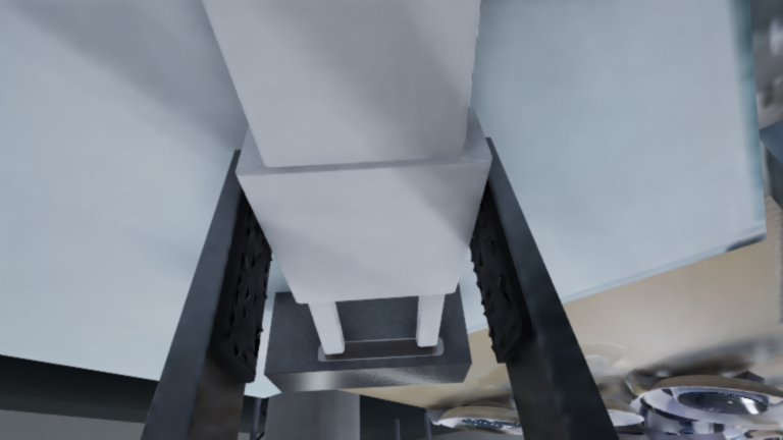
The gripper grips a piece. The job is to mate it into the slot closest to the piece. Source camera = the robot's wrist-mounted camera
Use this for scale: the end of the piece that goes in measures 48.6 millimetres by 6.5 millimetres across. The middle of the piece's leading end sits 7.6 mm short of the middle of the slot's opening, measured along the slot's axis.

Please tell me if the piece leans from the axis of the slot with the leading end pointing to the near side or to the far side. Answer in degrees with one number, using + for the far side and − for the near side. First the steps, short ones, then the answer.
Leading end at [380, 343]
50 mm back along its center line: [373, 280]
If it were straight, that would be at [373, 291]
The difference has a component of 11.0 px to the far side
At about 2.74 px/mm, that's 11.0 / 2.74 = 4.0 mm
Its rear end leans asin(4.0 / 50) = 5° that way, so its leading end points to the near side
Answer: -5
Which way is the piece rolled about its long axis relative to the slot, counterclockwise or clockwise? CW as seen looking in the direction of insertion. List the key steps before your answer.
Across its leading end, its midline runs from [324, 348] to [436, 338]
Matched to the slot, that would run from [324, 346] to [437, 340]
So it's rolled about 2° counterclockwise
Answer: Counterclockwise
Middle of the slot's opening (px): [380, 349]
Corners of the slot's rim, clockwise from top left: [325, 343], [435, 337], [437, 354], [324, 360]
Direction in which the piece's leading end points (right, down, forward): [0.03, 0.66, 0.75]
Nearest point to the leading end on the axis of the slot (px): [380, 343]
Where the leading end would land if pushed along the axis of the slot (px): [381, 349]
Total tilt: 5 degrees
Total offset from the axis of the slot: 0.3 mm
